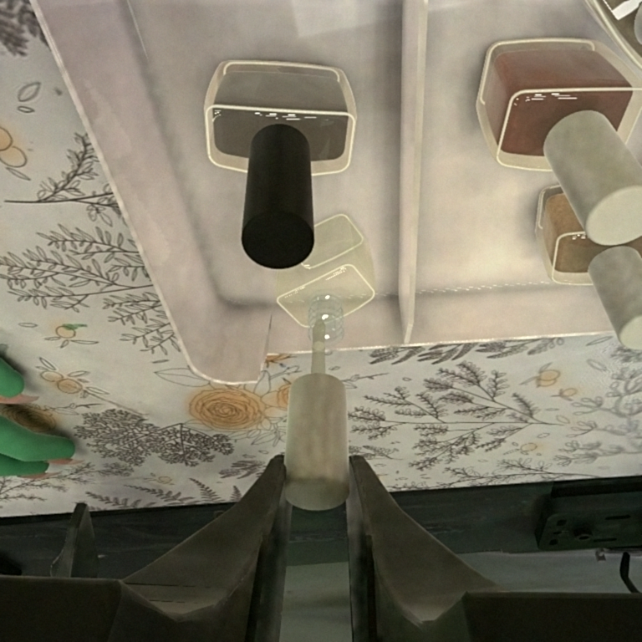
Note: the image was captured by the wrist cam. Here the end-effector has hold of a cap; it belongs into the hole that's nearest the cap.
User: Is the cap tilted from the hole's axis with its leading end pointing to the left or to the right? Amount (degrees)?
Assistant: right, 1°

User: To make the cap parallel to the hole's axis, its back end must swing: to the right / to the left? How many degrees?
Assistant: right, 1°

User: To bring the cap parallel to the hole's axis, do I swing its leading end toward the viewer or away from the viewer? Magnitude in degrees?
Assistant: toward, 4°

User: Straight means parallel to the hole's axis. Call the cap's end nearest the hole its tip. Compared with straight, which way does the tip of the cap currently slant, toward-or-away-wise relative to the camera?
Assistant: Away from the camera

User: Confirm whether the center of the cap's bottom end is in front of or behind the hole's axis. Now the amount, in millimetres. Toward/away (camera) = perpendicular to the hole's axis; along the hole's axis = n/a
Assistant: in front, 7.3 mm

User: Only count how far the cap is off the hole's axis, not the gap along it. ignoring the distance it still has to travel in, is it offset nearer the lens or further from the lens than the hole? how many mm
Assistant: nearer the lens, 7.3 mm

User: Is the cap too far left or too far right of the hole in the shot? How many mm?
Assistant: Left, 2.1 mm

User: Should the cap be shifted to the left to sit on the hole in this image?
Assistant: No
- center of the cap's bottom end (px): [319, 321]
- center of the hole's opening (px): [326, 336]
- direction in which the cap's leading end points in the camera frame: [0.01, -0.69, 0.73]
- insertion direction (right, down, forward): [-0.01, -0.74, 0.67]
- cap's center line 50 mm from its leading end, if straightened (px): [320, 474]
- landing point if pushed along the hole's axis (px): [319, 320]
